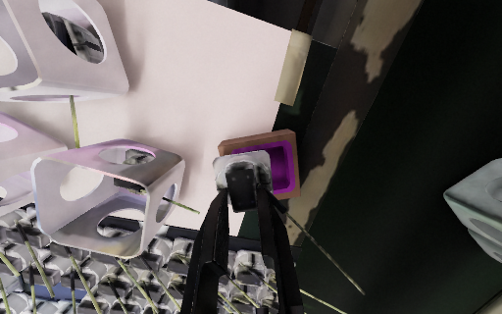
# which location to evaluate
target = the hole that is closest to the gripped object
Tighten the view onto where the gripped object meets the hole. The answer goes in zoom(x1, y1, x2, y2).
zoom(170, 100, 340, 270)
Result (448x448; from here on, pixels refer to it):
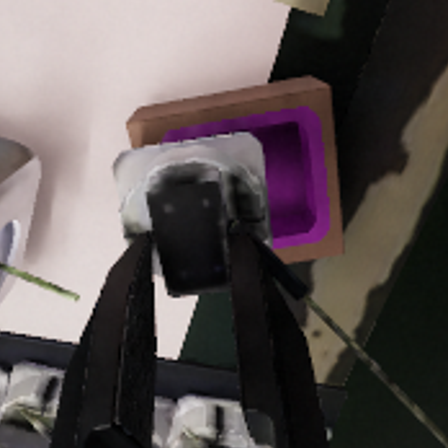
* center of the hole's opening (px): (247, 188)
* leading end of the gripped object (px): (195, 203)
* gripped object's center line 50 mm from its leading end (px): (189, 296)
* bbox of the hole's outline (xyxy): [170, 118, 318, 251]
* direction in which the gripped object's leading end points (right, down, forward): [-0.01, -0.30, 0.95]
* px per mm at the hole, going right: 2.5
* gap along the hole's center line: 17 mm
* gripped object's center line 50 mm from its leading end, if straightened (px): (188, 298)
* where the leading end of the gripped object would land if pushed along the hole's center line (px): (197, 184)
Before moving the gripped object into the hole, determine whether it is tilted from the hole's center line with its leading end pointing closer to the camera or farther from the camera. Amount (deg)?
farther, 0.6°
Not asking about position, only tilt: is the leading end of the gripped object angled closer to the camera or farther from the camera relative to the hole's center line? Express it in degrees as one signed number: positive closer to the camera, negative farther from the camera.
-0.6
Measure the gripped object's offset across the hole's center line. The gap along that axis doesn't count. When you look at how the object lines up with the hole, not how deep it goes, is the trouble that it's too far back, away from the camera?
No
